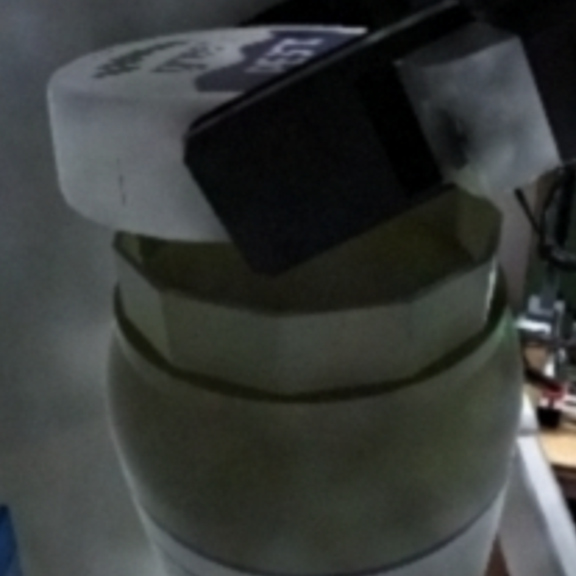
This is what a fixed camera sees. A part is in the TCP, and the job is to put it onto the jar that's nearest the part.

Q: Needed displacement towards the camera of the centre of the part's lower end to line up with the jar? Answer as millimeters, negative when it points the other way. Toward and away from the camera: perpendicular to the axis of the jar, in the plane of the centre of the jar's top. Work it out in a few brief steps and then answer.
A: Lower end at x=260, y=151, jar at x=306, y=206
Gap along the axis ≈ 6.4 mm
Pushed straight on, it lands at x=262, y=182
Its miss has a component of 25.4 px away from the camera
Scale that way ≈ 2.09 px/mm
Offset = 25.4 / 2.09 = 12.2 mm
=> 12.2
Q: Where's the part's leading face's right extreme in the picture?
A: x=454, y=143
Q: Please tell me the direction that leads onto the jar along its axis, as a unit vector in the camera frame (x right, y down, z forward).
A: [-0.03, 0.91, 0.42]
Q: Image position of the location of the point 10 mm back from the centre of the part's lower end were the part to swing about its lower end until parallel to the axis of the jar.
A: x=257, y=99
